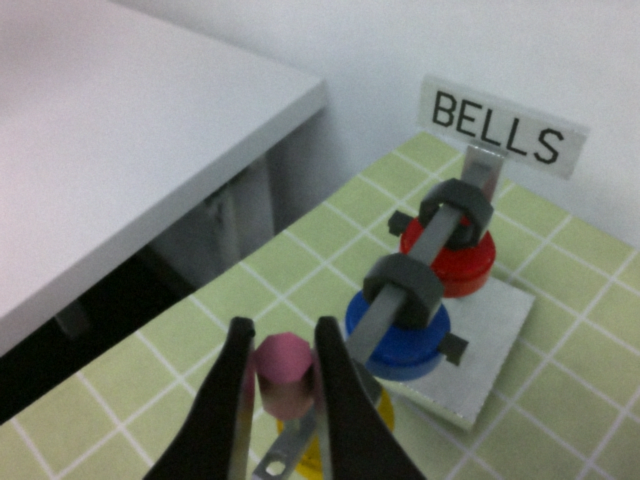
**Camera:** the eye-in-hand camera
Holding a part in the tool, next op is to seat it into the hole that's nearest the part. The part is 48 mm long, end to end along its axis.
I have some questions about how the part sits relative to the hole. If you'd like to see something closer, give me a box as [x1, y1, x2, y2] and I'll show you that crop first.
[220, 350, 350, 480]
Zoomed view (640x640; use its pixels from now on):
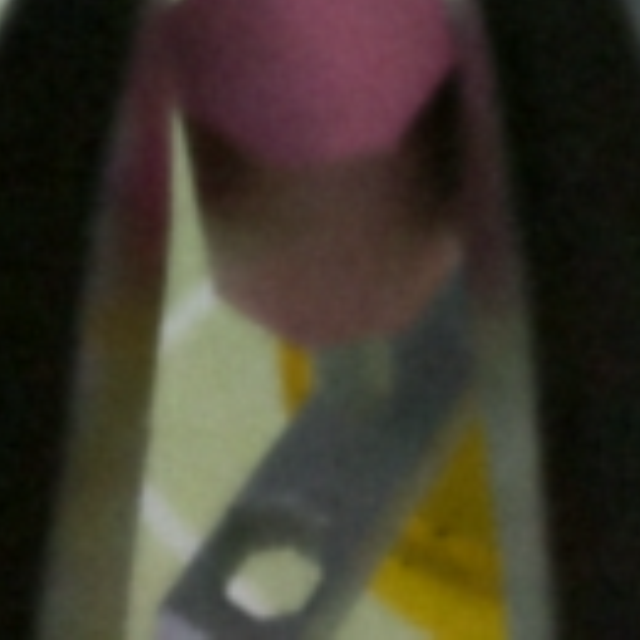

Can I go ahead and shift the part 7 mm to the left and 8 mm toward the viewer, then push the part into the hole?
Yes. It's already straight, so go ahead.

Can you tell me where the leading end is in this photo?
(354, 411)

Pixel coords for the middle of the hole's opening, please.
(270, 561)

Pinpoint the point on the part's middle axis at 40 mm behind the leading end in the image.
(319, 108)

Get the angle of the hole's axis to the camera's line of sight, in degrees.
21 deg

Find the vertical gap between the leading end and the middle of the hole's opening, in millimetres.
2 mm

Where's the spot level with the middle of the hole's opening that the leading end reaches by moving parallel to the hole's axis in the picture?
(355, 423)
